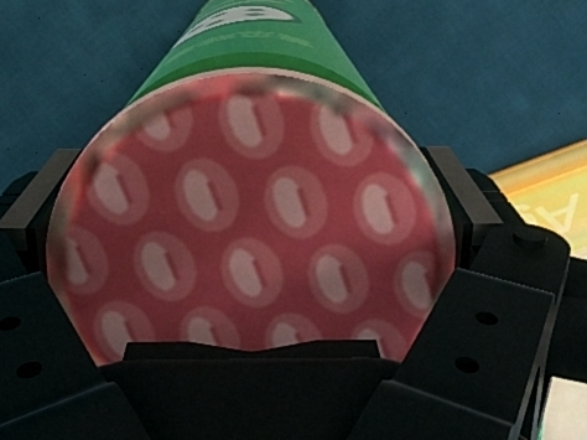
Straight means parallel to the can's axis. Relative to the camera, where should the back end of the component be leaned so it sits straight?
Toward the camera
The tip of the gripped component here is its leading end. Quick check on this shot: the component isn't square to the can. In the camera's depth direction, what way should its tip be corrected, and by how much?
Away from the camera, 4.0°
